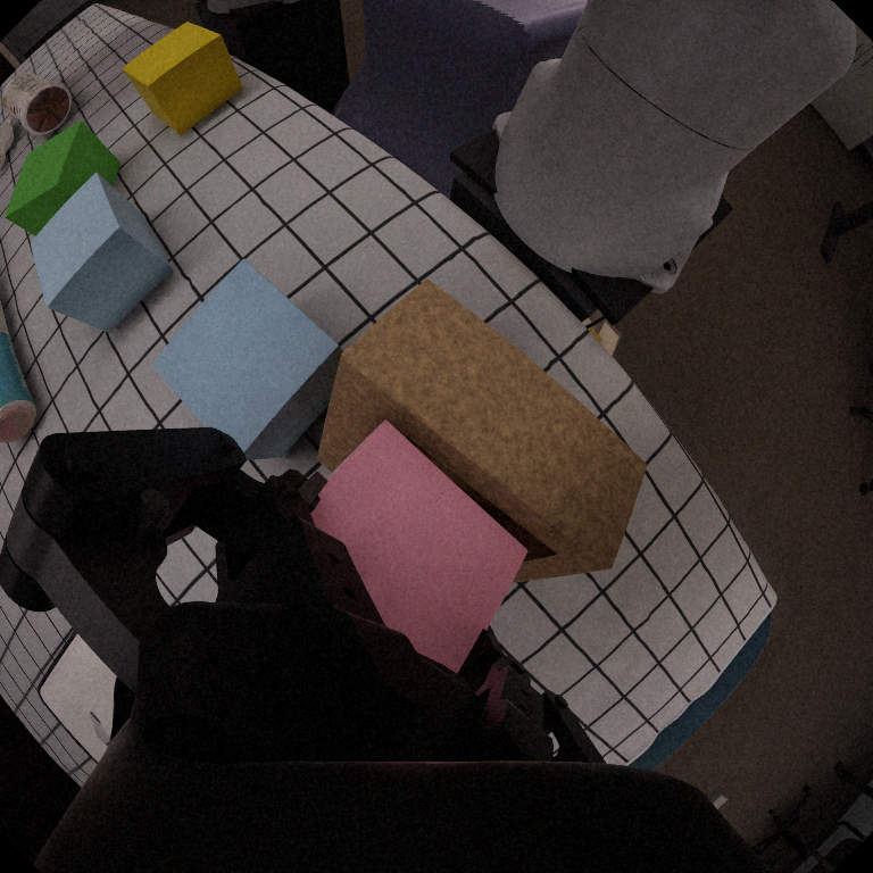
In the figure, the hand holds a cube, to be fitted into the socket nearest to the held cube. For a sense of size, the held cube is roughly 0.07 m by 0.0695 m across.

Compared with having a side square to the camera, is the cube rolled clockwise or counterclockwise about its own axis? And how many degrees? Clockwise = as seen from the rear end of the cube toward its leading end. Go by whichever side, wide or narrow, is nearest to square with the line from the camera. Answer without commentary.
15° clockwise
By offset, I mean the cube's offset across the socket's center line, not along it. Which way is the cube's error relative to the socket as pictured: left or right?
Left
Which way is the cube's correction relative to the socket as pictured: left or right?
Right
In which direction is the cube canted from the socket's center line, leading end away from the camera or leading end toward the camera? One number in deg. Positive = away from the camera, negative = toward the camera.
5
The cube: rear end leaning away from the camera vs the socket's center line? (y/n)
No
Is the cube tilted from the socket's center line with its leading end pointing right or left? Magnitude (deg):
0°
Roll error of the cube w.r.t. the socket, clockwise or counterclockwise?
Clockwise
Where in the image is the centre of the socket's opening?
(448, 517)
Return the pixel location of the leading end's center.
(417, 508)
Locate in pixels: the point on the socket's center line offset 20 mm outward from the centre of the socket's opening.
(423, 555)
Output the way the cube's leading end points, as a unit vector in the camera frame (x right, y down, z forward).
[0.50, -0.65, 0.57]
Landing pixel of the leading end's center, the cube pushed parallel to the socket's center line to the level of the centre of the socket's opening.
(424, 497)
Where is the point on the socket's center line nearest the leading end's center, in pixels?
(441, 528)
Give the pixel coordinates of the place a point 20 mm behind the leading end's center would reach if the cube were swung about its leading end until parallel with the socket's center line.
(389, 546)
